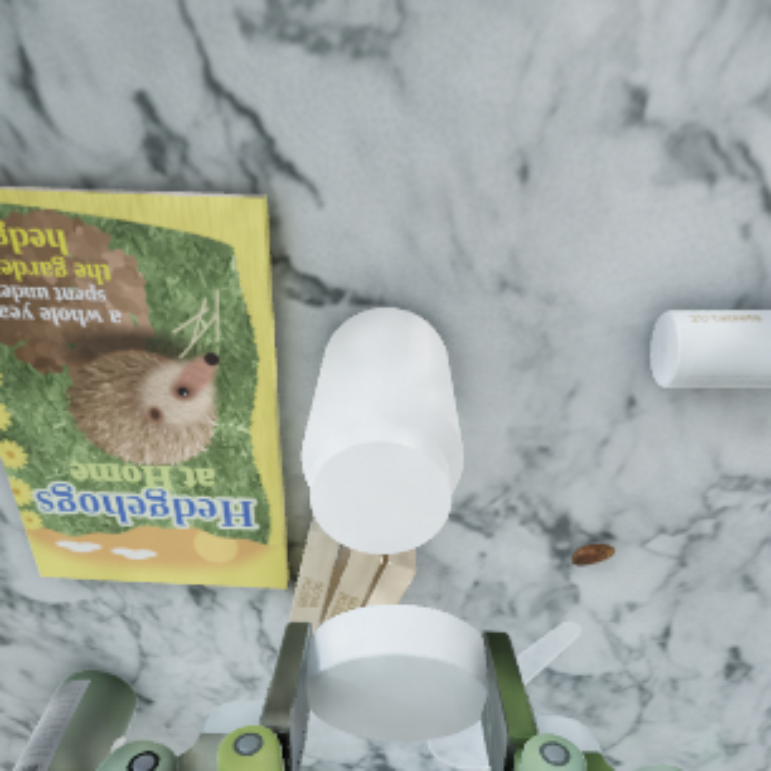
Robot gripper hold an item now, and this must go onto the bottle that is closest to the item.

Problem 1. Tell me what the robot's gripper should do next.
Swing the item's rear end 10° closer to the camera, pivoting on its leading end. Shift the item 5.4 mm left and 25.0 mm closer to the camera. Then slide it straight on.
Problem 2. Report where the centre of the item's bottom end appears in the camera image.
(397, 654)
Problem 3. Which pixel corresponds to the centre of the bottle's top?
(380, 501)
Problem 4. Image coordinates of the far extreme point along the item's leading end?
(395, 696)
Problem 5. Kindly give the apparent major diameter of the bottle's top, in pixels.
142
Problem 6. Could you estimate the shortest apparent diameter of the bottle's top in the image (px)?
113
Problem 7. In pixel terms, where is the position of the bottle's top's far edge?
(380, 554)
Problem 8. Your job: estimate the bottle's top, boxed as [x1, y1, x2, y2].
[310, 441, 451, 554]
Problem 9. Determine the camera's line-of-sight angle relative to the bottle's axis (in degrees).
37
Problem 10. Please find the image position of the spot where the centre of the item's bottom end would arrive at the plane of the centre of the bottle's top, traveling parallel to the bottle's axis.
(397, 565)
